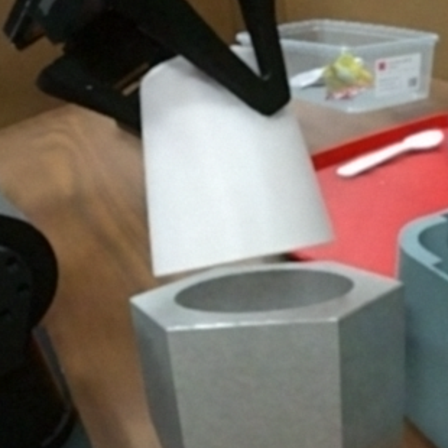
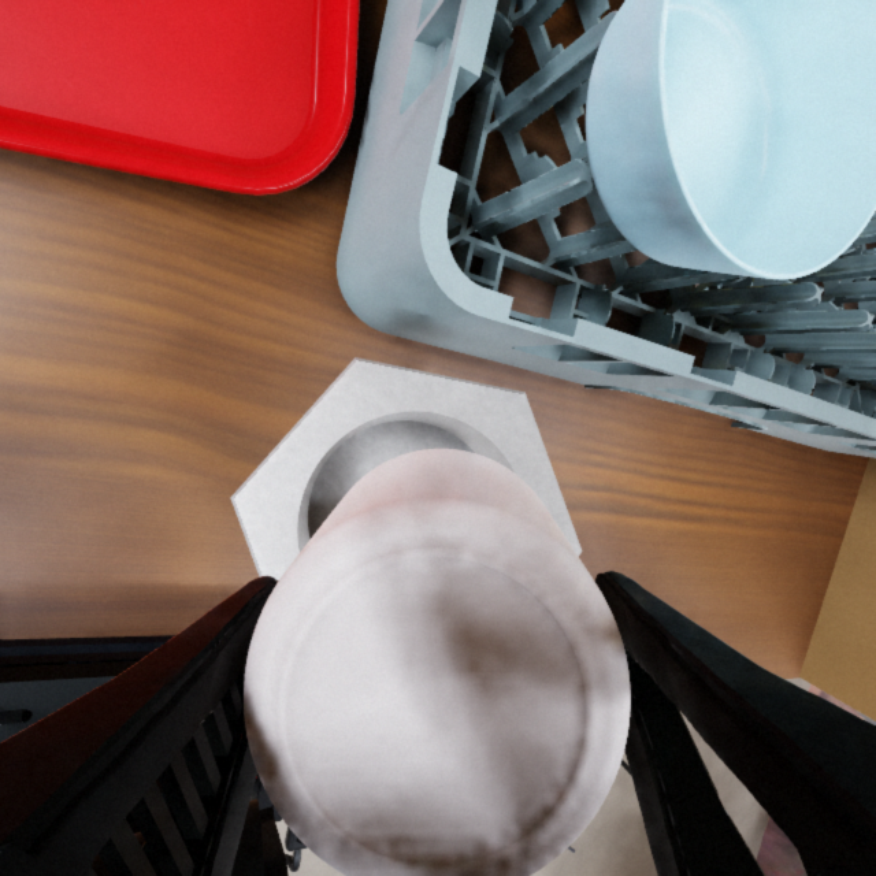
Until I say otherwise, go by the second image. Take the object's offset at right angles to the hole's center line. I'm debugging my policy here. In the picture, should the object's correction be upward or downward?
Upward
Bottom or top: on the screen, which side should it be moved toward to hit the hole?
top
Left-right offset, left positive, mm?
-5.5 mm
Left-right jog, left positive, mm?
5.5 mm
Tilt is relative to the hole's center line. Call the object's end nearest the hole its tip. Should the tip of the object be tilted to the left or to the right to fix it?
The tip should be tilted to the left.
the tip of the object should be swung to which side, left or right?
left
